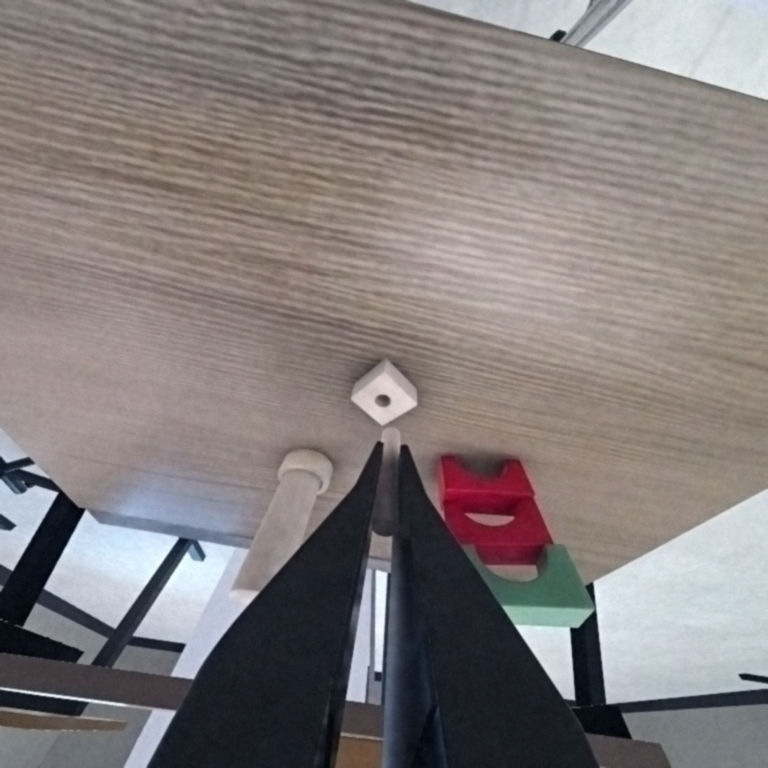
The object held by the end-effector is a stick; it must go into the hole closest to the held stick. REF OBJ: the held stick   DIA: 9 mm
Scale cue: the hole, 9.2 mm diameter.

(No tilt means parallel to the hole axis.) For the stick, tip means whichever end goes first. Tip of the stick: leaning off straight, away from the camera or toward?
Away

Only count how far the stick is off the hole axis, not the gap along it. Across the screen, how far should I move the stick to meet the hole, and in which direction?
6.4 mm to the left

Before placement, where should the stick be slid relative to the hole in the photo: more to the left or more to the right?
It should be slid more to the left.

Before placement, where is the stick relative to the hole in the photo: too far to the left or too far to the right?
It's too far to the right.

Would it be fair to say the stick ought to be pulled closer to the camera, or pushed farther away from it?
pushed

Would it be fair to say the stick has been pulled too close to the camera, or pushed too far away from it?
pulled

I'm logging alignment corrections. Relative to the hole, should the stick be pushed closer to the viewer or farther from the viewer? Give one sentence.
It should be pushed farther from the viewer.
